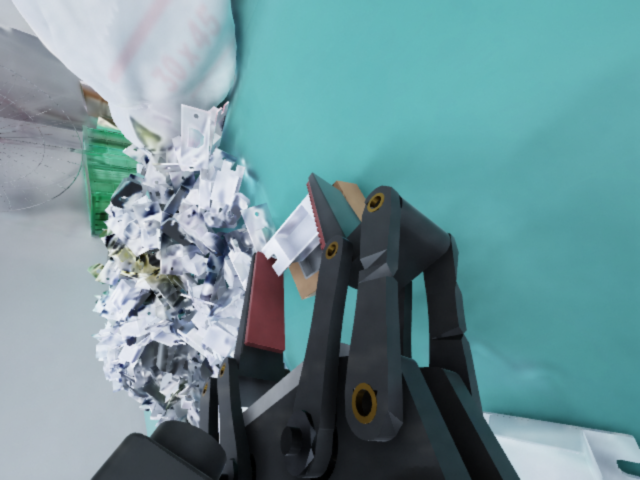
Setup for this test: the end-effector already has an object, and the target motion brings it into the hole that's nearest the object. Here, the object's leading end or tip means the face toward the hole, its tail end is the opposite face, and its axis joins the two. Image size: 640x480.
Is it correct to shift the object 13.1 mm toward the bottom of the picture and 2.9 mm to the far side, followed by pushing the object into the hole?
No. Tilt the object's tail end 5° toward the bottom of the picture and 13° to the far side, pivoting on its leading end. Roll it 12° clockwise, as seen from its tail end. Then make that move, and push it straight in.
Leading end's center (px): (308, 234)
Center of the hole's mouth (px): (313, 252)
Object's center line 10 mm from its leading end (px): (299, 233)
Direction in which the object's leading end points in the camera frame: [0.51, 0.04, 0.86]
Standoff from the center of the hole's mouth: 5.8 mm
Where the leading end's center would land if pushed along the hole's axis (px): (313, 234)
